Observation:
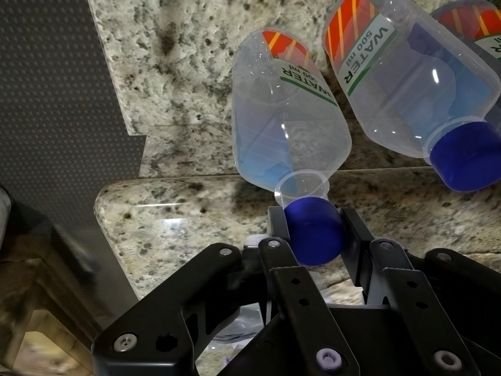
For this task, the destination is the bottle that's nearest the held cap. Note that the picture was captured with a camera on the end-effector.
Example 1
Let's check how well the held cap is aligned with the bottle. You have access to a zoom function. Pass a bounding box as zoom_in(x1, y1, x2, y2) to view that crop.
zoom_in(270, 200, 370, 300)
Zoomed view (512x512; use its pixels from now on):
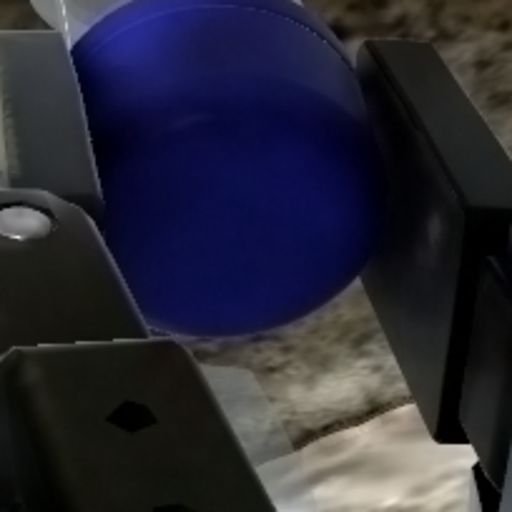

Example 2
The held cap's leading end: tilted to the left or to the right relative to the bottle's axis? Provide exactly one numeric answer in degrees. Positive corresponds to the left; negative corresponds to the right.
-1

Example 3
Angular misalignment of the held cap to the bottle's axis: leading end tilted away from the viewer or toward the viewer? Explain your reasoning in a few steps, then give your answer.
If it were straight, the held cap would be seen about 55° from end-on
It's seen about 37° from end-on
Its back end leans 55 - 37 = 18° toward the viewer, so its leading end points away from the viewer
Final answer: away
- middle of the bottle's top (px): x=187, y=55
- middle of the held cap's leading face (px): x=200, y=111
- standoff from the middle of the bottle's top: 7.2 mm
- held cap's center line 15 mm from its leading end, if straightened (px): x=233, y=237
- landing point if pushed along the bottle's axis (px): x=186, y=55
